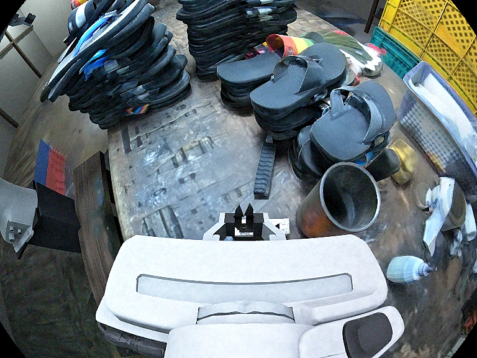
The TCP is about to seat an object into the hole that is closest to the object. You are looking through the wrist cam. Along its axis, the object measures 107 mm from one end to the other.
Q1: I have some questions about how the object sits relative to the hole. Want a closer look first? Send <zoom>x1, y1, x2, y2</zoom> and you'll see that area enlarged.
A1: <zoom>180, 160, 280, 260</zoom>
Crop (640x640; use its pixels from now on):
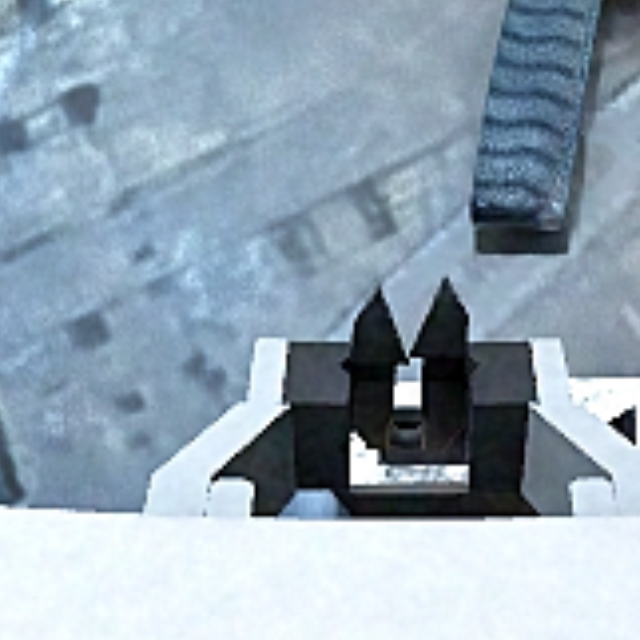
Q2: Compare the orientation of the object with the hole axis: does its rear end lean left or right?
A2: Right
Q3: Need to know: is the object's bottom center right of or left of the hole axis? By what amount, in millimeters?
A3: Left, 5.7 mm
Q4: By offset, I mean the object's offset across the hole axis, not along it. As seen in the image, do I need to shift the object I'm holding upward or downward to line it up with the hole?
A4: upward
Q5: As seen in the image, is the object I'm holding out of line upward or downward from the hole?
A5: downward
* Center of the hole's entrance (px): (433, 435)
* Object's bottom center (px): (405, 440)
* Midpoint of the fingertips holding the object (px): (408, 368)
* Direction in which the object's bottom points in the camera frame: [0.02, 0.43, 0.90]
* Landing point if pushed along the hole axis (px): (407, 445)
